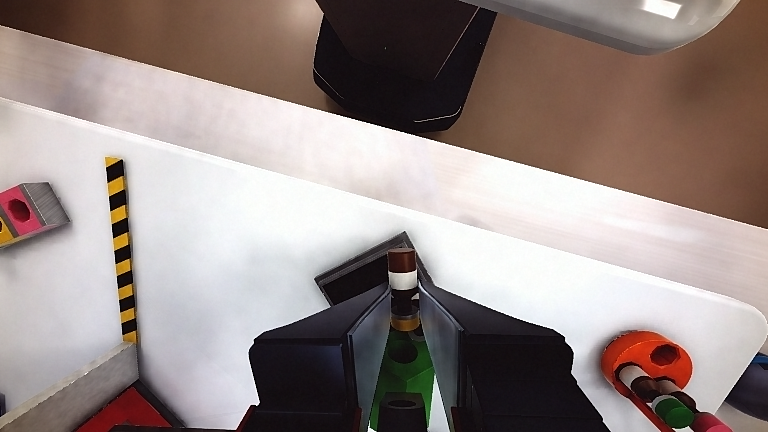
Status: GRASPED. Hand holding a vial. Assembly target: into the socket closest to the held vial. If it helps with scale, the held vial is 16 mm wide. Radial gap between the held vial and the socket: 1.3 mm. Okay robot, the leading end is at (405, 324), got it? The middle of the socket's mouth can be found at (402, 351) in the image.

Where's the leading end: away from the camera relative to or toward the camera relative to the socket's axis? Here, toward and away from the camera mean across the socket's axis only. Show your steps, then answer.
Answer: Leading end at (405, 324), socket at (402, 351)
Gap along the axis ≈ 21.2 mm
Pushed straight in, it lands at (402, 356)
Its miss has a component of 5.1 px toward the camera
Scale that way ≈ 1.27 px/mm
Offset = 5.1 / 1.27 = 4.0 mm
So: toward
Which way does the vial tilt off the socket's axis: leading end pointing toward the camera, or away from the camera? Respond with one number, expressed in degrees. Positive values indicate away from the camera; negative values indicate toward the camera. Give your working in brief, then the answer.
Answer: If it were straight, the vial would be seen about 55° from end-on
It's seen about 64° from end-on
Its rear end leans 64 - 55 = 9° away from the camera, so its leading end points toward the camera
So: -9
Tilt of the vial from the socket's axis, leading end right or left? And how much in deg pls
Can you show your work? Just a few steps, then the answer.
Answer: Leading end at (405, 324)
30 mm back along its center line: (402, 271)
If it were straight, that would be at (409, 275)
The difference has a component of 7.3 px left
At about 1.81 px/mm, that's 7.3 / 1.81 = 4.0 mm
Its rear end leans asin(4.0 / 30) = 8° that way, so its leading end points right
So: 8 degrees right
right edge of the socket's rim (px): (417, 353)
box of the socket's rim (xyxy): [386, 340, 417, 363]
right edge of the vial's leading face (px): (419, 324)
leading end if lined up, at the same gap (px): (404, 319)
